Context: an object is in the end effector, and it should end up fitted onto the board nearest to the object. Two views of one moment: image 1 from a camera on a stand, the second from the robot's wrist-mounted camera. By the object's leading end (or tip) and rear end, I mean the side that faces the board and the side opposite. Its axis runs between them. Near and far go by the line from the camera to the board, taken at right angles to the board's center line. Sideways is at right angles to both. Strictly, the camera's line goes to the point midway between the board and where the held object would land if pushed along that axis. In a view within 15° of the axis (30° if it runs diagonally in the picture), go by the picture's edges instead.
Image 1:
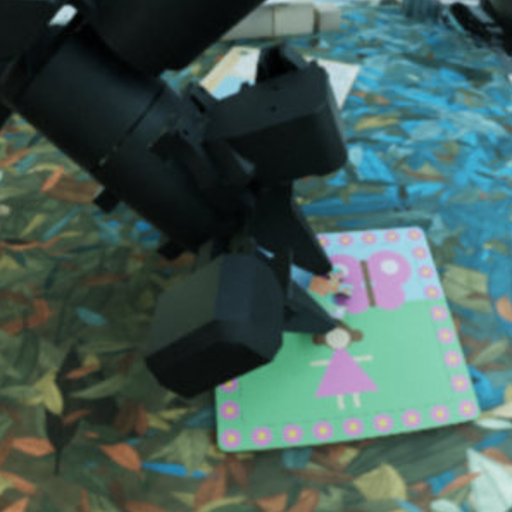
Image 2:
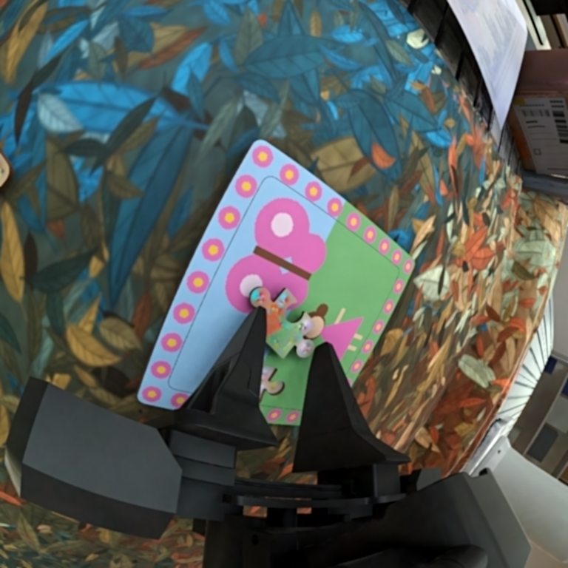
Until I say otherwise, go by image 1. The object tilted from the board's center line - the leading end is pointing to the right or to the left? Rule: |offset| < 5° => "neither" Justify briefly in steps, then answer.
Leading end at [327, 300]
10 mm back along its center line: [328, 289]
If it were straight, that would be at [327, 291]
The difference has a component of 0.3 px to the right
At about 1.65 px/mm, that's 0.3 / 1.65 = 0.2 mm
Its rear end leans asin(0.2 / 10) = 1° that way, so its leading end points to the left
Final answer: neither

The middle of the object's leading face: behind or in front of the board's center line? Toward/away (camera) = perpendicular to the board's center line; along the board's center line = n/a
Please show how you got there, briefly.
Image 1: leading end at [327, 300], board at [335, 324]
Image 2: leading end at [283, 323], board at [302, 323]
Let g be the gap along the axis, d the offset away from image 1's camera, and s the offset to the right in image 1
s ≈ -6.3 mm
In image 1 it looks 14.8 mm out along the axis: 0.51 g + 0.86 d + 0.02 s = 14.8
In image 2 it looks -8.2 mm out along the axis: 0.65 g - 0.76 d - 0.02 s = -8.2
Solving: g = 4.4 mm, d = 14.7 mm
Final answer: behind

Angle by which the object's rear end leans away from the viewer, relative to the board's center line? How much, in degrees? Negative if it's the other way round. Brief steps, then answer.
If it were straight, the object would be seen about 33° from end-on
It's seen about 40° from end-on
Its rear end leans 40 - 33 = 7° away from the viewer, so its leading end points toward the viewer
Final answer: 7

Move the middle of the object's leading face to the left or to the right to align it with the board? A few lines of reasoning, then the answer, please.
Leading end at [327, 300], board at [335, 324]
Gap along the axis ≈ 4.5 mm
Pushed straight on, it lands at [326, 304]
Its miss has a component of 10.2 px to the left
Scale that way ≈ 1.62 px/mm
Offset = 10.2 / 1.62 = 6.3 mm
Final answer: right
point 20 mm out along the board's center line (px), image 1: [337, 307]
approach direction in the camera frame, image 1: [-0.08, 0.68, 0.73]
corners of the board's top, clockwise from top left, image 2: [257, 135], [416, 261], [326, 426], [135, 401]
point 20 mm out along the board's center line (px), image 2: [322, 338]
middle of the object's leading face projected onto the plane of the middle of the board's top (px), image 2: [279, 320]
